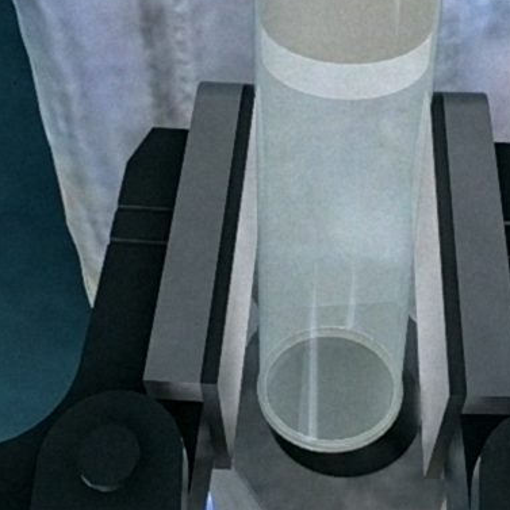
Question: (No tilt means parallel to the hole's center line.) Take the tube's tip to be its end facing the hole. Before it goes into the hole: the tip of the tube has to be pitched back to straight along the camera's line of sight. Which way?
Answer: Away from the lens
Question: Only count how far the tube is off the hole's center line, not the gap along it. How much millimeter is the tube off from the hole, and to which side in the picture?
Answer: 2 mm to the left
